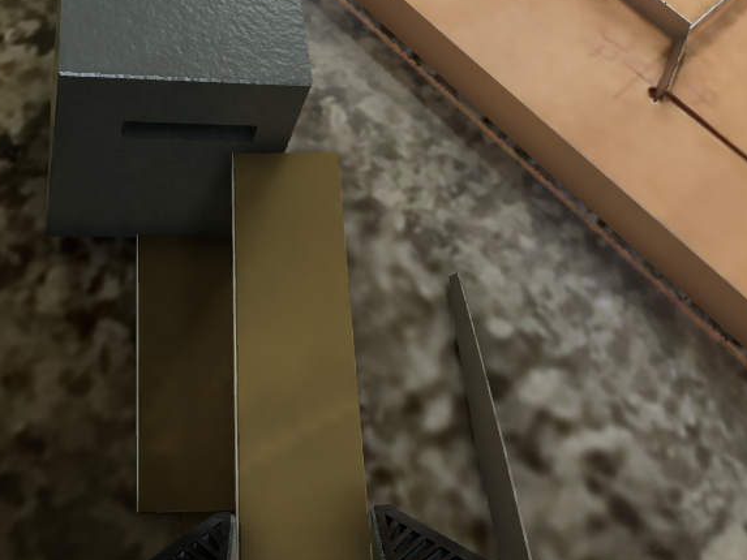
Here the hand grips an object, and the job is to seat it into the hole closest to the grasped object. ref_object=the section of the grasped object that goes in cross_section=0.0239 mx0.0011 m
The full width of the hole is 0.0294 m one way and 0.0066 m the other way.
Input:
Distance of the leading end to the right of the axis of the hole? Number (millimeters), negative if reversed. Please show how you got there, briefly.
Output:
Leading end at (284, 153), hole at (189, 132)
Gap along the axis ≈ 1.9 mm
Pushed straight in, it lands at (283, 146)
Its miss has a component of 92.8 px to the right
Scale that way ≈ 4.52 px/mm
Offset = 92.8 / 4.52 = 20.5 mm
Answer: 20.5
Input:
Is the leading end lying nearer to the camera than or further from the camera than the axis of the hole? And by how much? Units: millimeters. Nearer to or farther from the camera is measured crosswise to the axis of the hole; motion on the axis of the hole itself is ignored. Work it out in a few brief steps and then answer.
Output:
Leading end at (284, 153), hole at (189, 132)
Gap along the axis ≈ 1.9 mm
Pushed straight in, it lands at (283, 146)
Its miss has a component of 23.2 px further from the camera
Scale that way ≈ 2.44 px/mm
Offset = 23.2 / 2.44 = 9.5 mm
Answer: further, 9.5 mm
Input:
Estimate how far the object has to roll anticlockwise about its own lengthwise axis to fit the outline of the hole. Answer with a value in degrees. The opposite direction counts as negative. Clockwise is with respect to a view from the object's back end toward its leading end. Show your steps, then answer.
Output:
Across its leading end, its midline runs from (232, 154) to (336, 152)
Matched to the hole, that would run from (233, 149) to (334, 157)
So it's rolled about 11° anticlockwise
Answer: -11
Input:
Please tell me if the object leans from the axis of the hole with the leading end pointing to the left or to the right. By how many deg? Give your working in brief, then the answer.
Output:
Leading end at (284, 153)
50 mm back along its center line: (295, 374)
If it were straight, that would be at (311, 372)
The difference has a component of 16.2 px to the left
At about 5.14 px/mm, that's 16.2 / 5.14 = 3.2 mm
Its back end leans asin(3.2 / 50) = 4° that way, so its leading end points to the right
Answer: right, 4°
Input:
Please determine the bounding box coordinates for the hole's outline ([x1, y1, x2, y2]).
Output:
[121, 121, 257, 142]
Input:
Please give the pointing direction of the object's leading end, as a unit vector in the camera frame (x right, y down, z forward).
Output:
[-0.02, -0.79, 0.61]
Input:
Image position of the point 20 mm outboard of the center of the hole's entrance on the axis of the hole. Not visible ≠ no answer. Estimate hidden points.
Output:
(193, 213)
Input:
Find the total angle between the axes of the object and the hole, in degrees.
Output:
4°
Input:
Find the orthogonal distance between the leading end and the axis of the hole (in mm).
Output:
22.6 mm
